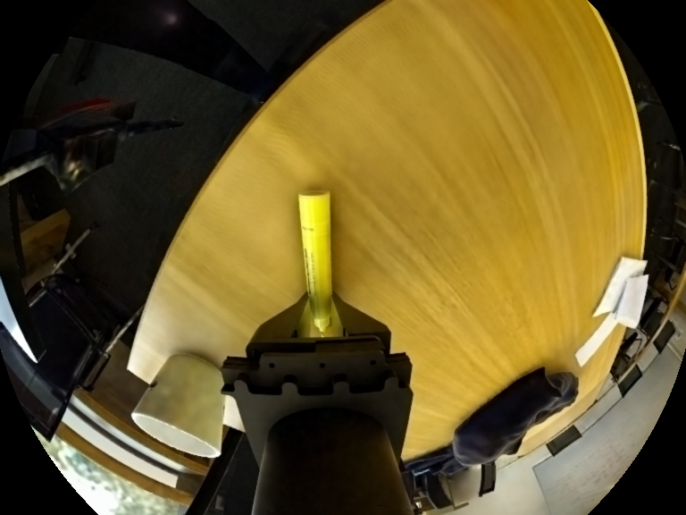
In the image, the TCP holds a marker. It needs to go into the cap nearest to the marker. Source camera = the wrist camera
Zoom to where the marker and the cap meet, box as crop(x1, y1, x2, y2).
crop(280, 260, 380, 360)
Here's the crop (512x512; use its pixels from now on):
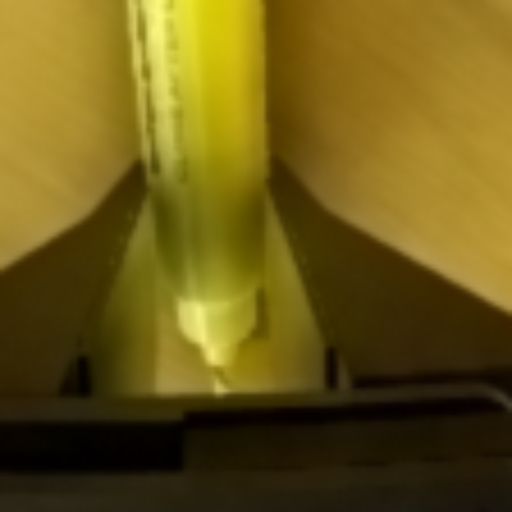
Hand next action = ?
Move the marker 6.4 mm right. Then slide it straight in.
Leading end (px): x=221, y=363
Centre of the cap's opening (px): x=262, y=364
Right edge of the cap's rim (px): x=303, y=360
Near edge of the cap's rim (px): x=265, y=392
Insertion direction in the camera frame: [0.01, 0.89, 0.46]
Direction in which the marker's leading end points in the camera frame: [0.01, 0.89, 0.45]
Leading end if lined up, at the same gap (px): x=262, y=360
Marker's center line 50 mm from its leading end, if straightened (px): x=198, y=96
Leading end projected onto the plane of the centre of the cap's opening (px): x=221, y=366
